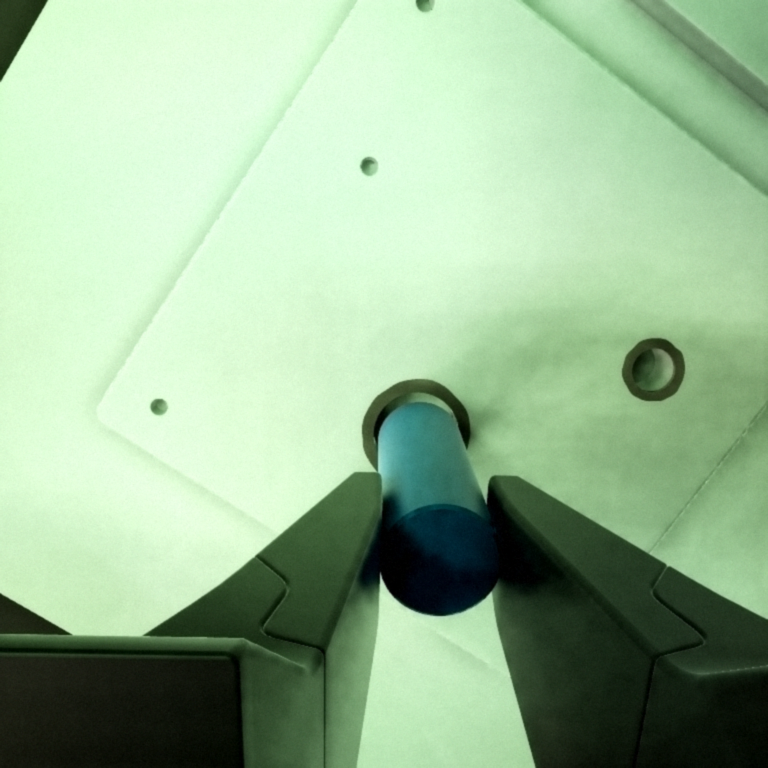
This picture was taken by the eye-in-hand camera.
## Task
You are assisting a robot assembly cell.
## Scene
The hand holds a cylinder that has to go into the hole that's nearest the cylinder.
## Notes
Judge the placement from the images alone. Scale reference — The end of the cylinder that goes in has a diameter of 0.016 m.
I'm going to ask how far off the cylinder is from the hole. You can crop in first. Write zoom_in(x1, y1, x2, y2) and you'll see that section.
zoom_in(330, 340, 600, 610)
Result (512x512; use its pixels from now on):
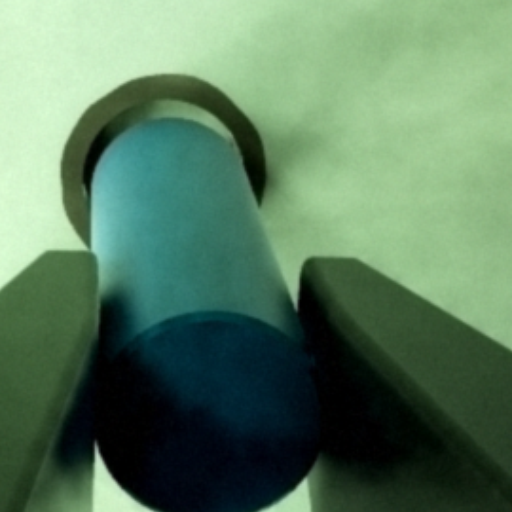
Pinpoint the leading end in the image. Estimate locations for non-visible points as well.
x=169, y=191
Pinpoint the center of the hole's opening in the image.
x=163, y=179
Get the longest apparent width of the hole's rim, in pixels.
162
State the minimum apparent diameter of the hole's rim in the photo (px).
156
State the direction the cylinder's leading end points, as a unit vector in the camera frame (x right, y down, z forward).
[-0.01, -0.24, 0.97]
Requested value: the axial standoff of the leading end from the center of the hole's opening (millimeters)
4
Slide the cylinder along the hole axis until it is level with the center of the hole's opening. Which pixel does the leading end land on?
x=165, y=180
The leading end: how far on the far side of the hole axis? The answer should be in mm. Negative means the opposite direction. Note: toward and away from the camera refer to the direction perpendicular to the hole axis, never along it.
0
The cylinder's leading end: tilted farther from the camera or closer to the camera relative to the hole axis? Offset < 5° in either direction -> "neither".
neither
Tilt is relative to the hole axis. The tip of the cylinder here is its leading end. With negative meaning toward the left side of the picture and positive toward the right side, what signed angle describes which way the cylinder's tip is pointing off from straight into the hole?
+3°
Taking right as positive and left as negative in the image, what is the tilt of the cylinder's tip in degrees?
3°
